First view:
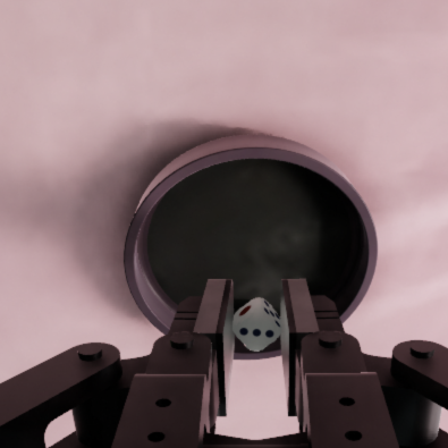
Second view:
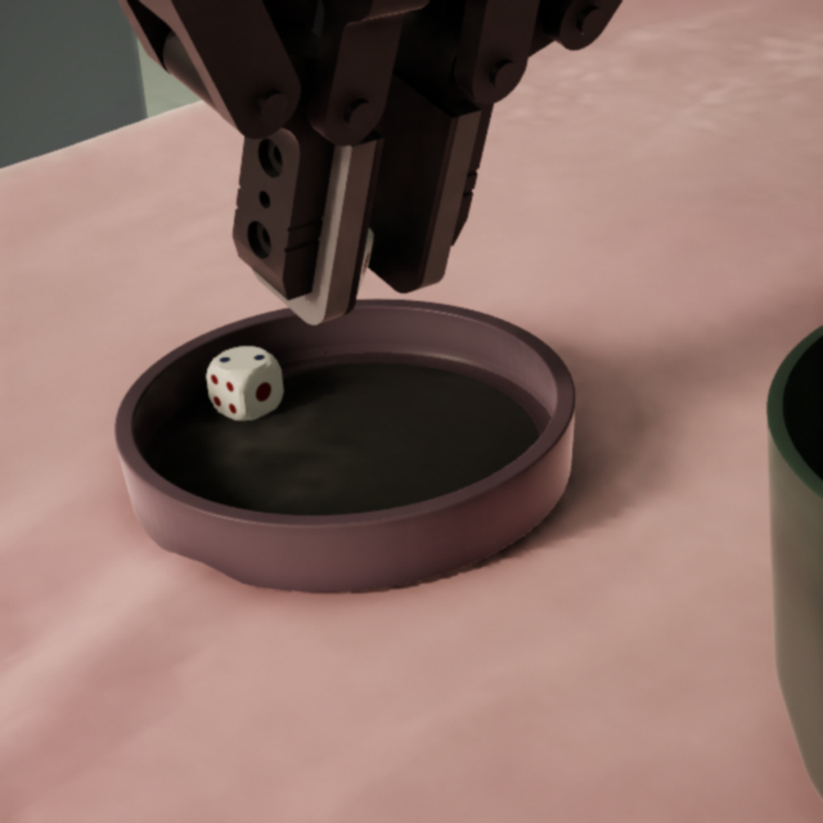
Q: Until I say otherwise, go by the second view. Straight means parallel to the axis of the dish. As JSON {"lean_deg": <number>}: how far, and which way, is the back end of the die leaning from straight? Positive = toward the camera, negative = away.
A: {"lean_deg": 9}
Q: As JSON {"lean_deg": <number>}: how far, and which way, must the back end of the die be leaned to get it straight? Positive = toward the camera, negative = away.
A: {"lean_deg": -9}
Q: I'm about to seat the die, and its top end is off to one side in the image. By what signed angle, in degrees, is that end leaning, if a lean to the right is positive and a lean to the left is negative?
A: 13°
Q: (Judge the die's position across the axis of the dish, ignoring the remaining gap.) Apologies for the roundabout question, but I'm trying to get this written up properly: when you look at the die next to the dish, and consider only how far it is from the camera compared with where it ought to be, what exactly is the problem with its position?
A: It's too far from the camera
